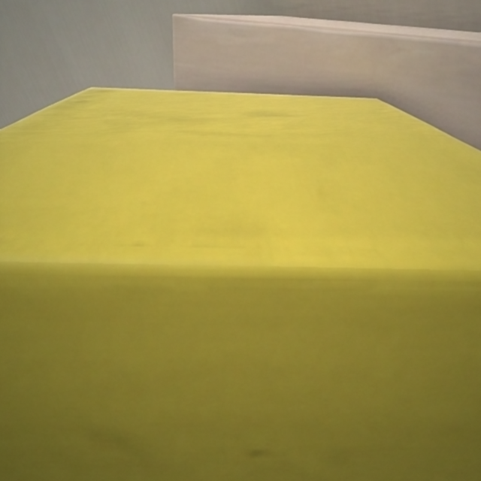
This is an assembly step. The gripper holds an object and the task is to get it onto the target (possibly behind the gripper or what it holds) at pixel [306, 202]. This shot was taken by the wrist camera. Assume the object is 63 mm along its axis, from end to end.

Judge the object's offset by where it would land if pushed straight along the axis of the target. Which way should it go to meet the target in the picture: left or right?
Right

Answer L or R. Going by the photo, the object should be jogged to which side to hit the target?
R

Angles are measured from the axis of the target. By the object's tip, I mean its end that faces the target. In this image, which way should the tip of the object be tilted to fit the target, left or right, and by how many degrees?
Right, 26 degrees

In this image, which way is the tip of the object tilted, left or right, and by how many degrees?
Left, 26 degrees

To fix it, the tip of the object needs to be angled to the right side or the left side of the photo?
It needs to be angled to the right side.

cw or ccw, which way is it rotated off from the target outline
ccw
